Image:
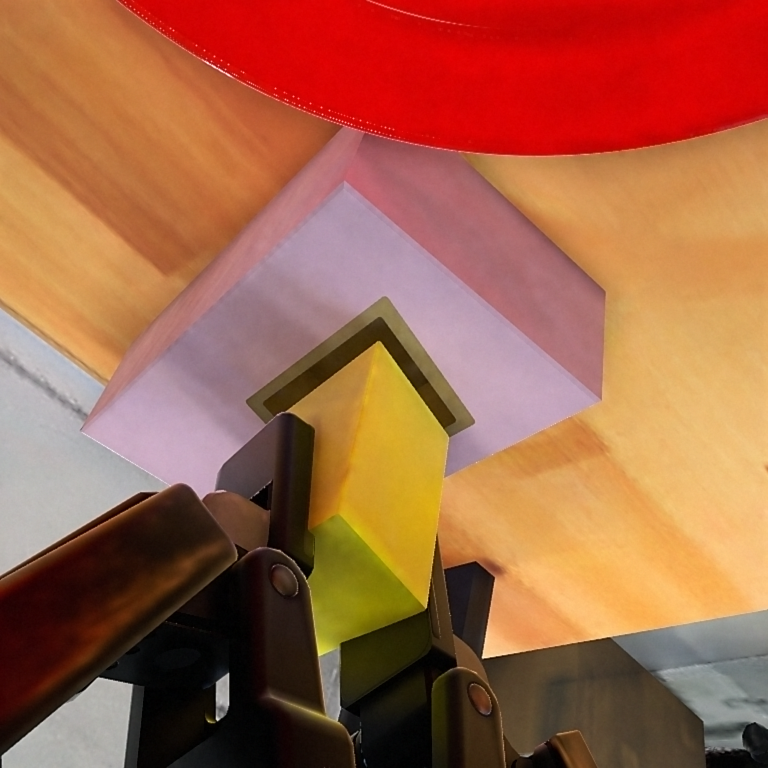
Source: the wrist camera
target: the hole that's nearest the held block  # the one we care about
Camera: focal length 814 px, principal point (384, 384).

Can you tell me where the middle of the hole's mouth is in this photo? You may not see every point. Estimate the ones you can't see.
(356, 411)
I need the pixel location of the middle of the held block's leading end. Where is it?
(354, 432)
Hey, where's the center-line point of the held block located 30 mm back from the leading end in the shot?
(324, 554)
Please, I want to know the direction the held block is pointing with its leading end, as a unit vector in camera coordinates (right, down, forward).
[0.15, -0.70, 0.70]
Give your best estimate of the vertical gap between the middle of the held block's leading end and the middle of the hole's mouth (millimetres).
5.0 mm
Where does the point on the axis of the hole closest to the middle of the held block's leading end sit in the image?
(351, 430)
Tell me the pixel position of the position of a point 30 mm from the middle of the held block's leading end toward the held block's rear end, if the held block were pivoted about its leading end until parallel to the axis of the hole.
(316, 557)
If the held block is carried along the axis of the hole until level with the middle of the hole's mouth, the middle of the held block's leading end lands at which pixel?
(359, 414)
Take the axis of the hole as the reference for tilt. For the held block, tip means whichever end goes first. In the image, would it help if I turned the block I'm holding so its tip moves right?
Yes
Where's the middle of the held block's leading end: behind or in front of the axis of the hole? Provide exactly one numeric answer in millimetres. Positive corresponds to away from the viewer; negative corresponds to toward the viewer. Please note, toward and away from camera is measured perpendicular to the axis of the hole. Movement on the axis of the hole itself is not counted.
0.6
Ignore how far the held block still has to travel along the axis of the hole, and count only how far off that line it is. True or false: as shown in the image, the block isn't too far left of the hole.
True
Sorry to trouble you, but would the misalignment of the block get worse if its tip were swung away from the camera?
Yes
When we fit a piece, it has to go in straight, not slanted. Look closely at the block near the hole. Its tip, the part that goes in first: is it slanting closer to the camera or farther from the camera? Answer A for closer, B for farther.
B
